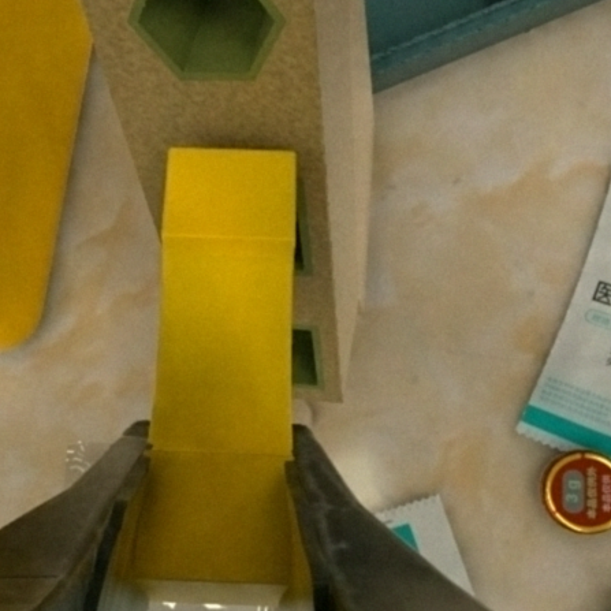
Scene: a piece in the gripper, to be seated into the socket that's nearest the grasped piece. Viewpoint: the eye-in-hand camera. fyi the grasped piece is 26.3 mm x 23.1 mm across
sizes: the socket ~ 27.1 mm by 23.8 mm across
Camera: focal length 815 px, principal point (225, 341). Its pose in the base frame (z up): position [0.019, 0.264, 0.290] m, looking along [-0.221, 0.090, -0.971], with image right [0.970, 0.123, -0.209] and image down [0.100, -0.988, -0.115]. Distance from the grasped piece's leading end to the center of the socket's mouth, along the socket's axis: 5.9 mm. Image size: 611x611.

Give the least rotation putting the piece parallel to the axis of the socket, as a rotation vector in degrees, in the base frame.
[-9, -4, -7]
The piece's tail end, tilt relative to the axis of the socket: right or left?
right
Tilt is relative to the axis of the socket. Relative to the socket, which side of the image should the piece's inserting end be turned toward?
Right
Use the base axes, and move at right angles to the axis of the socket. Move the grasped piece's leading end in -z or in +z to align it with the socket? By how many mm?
-z, 15.7 mm
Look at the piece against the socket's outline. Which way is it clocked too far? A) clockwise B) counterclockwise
A
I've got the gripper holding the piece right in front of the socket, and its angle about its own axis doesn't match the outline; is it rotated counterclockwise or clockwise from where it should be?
It's rotated 10° clockwise from where it should be.
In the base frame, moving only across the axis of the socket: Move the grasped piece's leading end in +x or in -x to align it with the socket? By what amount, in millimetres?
-x, 0.4 mm
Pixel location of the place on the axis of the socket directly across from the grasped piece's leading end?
(240, 248)
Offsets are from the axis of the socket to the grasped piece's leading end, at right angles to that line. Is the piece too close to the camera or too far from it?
Too close
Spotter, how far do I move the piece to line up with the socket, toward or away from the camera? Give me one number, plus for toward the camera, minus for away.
-17.1 mm
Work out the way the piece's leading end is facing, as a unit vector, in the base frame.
[-0.15, 0.94, -0.31]
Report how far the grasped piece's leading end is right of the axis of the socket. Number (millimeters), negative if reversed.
-4.8
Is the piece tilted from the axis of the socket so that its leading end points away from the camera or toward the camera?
toward
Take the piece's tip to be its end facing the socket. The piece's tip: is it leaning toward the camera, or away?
toward
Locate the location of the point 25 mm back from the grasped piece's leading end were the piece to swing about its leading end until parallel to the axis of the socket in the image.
(203, 290)
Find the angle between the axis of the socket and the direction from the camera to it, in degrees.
50°
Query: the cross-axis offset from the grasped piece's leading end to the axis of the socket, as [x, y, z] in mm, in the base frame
[-0.4, -8.2, -15.7]
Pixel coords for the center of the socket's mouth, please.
(245, 227)
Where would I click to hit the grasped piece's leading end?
(231, 189)
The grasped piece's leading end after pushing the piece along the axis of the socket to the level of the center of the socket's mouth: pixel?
(237, 168)
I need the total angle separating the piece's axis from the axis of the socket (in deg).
12°
